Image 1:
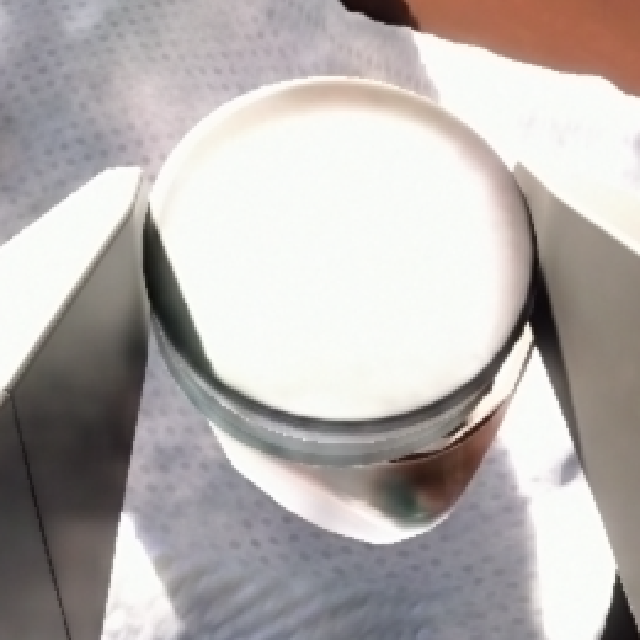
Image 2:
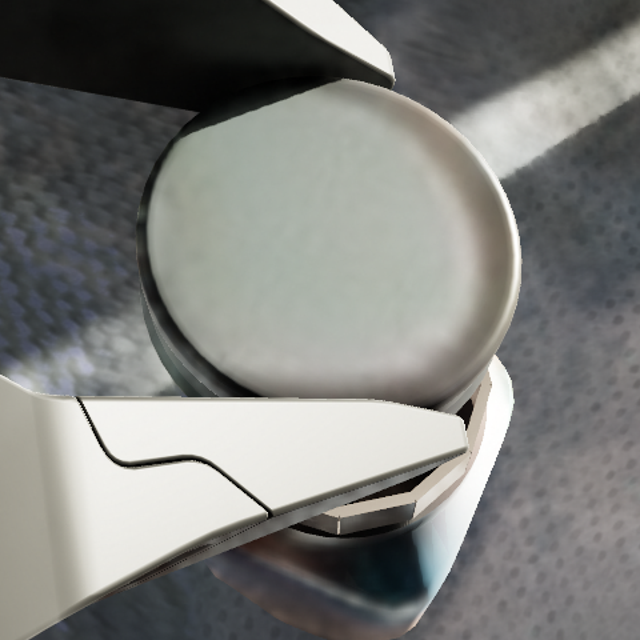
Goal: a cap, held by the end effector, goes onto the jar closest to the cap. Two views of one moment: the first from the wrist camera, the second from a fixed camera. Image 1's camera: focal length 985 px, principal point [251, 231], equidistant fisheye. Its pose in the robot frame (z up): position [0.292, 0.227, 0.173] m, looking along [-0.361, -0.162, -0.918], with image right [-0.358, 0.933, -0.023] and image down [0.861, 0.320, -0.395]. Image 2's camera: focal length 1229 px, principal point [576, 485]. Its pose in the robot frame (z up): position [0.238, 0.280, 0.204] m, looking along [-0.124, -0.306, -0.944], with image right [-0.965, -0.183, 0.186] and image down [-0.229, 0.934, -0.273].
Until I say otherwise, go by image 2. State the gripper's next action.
Swing the cap's back end 5 degrees left, pivoting on its bottom. Move the cap 2.3 mm right and 7.7 mm to the near side. Then slide it straight on.
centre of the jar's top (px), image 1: [394, 301]
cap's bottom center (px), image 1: [333, 288]
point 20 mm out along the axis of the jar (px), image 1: [416, 237]
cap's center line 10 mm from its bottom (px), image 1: [341, 248]
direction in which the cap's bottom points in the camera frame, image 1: [-0.01, 0.47, 0.88]
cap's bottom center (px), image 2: [328, 289]
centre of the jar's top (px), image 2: [346, 375]
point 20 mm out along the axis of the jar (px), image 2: [348, 309]
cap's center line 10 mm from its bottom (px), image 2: [335, 253]
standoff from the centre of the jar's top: 8.3 mm
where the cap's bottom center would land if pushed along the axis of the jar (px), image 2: [328, 317]
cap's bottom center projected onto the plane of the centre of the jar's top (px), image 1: [330, 311]
